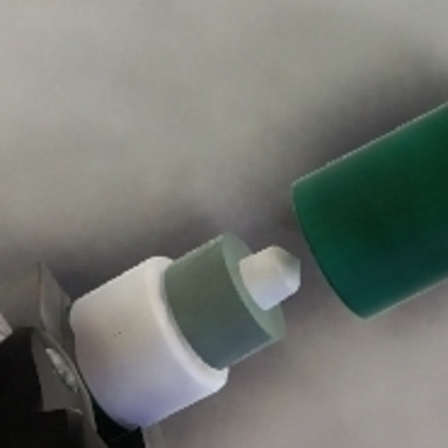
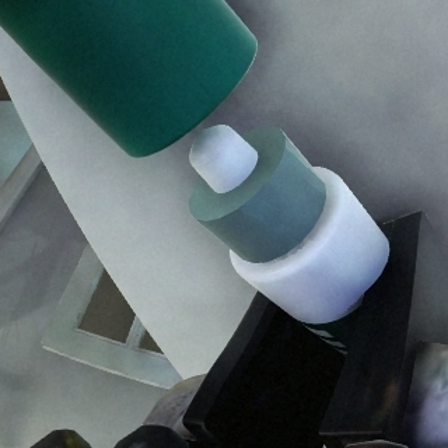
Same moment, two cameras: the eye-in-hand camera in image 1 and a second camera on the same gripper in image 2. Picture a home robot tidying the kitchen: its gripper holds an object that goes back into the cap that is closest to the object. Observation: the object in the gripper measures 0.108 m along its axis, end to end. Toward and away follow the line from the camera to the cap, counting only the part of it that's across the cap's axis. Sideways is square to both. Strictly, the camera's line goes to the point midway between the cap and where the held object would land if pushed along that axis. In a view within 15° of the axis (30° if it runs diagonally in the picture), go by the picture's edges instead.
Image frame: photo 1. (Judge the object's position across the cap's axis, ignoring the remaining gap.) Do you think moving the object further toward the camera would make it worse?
Yes
